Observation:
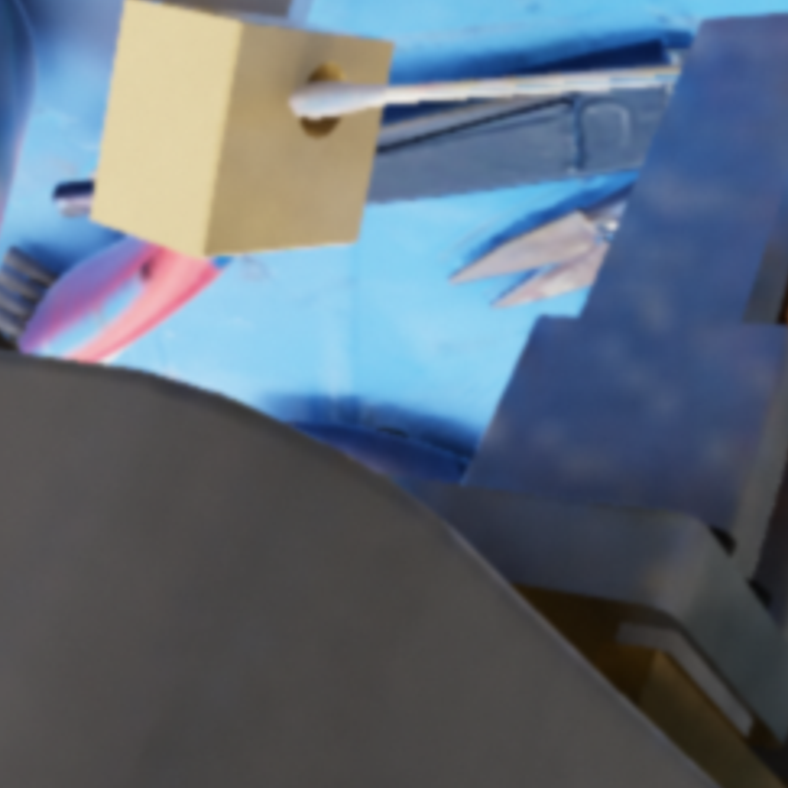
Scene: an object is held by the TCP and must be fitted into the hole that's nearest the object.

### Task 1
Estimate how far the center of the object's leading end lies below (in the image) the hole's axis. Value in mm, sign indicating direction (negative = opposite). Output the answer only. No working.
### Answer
1.1
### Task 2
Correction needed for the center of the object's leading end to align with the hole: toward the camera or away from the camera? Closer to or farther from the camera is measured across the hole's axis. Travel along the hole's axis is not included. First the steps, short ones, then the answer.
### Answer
Leading end at (293, 101), hole at (323, 100)
Gap along the axis ≈ 0.3 mm
Pushed straight in, it lands at (291, 101)
Its miss has a component of 31.3 px toward the camera
Scale that way ≈ 4.46 px/mm
Offset = 31.3 / 4.46 = 7.0 mm
=> away
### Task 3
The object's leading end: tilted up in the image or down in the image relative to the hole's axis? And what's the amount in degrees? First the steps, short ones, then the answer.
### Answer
Leading end at (293, 101)
50 mm back along its center line: (649, 74)
If it were straight, that would be at (645, 190)
The difference has a component of 113.3 px up in the image
At about 9.03 px/mm, that's 113.3 / 9.03 = 12.5 mm
Its tail end leans asin(12.5 / 50) = 14° that way, so its leading end points down in the image
=> 14° down
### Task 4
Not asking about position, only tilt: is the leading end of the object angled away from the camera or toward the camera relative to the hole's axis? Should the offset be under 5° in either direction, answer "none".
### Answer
none
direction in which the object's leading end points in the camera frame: [-0.84, 0.04, 0.55]
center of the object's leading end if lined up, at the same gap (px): (325, 101)
